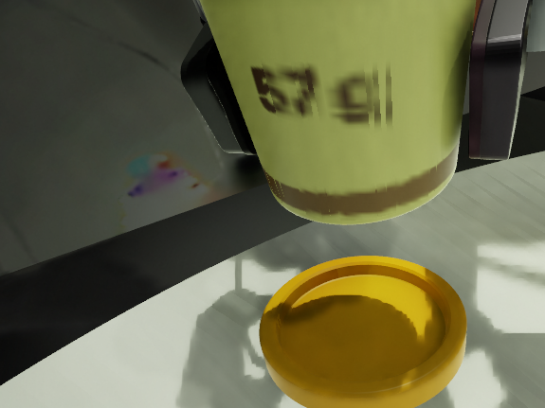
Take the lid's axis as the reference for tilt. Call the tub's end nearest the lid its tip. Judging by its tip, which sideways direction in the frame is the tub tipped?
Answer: Right
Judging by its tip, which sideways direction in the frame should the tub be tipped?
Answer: Left
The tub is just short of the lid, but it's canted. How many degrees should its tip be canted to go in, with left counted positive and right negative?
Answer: +1.5°
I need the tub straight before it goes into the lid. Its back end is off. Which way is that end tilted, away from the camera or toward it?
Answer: Toward the camera.
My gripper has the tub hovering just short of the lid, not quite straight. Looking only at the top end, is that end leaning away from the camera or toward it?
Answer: Toward the camera.
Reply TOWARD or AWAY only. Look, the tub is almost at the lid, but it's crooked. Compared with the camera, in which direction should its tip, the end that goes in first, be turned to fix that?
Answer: TOWARD
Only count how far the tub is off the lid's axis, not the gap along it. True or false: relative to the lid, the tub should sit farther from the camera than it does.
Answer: False
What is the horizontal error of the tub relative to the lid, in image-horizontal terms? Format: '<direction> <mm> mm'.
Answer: right 3.4 mm
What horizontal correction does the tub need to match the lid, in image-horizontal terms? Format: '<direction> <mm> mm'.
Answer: left 3.4 mm
